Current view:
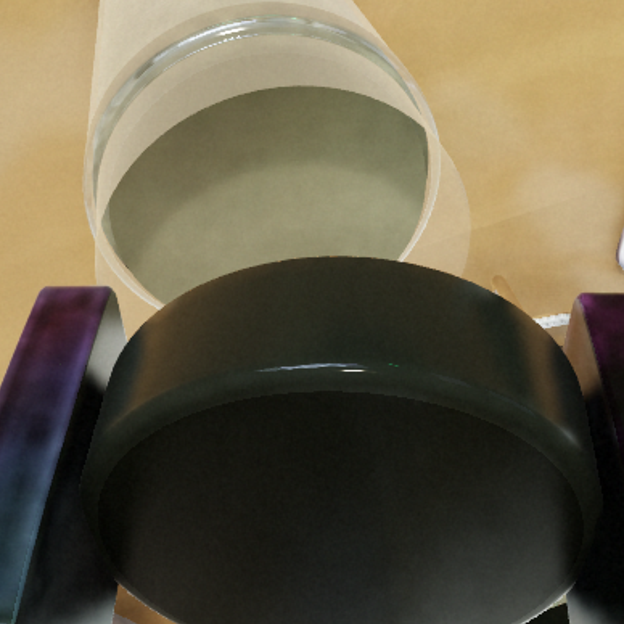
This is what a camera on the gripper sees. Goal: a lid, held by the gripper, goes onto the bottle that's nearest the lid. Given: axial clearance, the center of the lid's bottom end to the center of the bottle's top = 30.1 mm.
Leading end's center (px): (343, 445)
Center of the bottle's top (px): (271, 204)
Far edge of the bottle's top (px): (306, 323)
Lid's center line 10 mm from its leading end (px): (339, 533)
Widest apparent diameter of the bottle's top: 320 px
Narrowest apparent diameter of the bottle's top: 269 px
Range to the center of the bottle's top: 9.8 cm
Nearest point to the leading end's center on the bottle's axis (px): (323, 383)
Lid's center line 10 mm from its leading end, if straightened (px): (368, 528)
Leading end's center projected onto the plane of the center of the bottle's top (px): (290, 262)
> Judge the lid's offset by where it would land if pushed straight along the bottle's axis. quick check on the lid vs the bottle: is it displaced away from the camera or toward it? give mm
away from the camera, 9 mm
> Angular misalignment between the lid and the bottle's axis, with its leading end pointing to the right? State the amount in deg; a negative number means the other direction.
14
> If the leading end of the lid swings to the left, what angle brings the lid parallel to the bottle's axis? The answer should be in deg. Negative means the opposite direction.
14
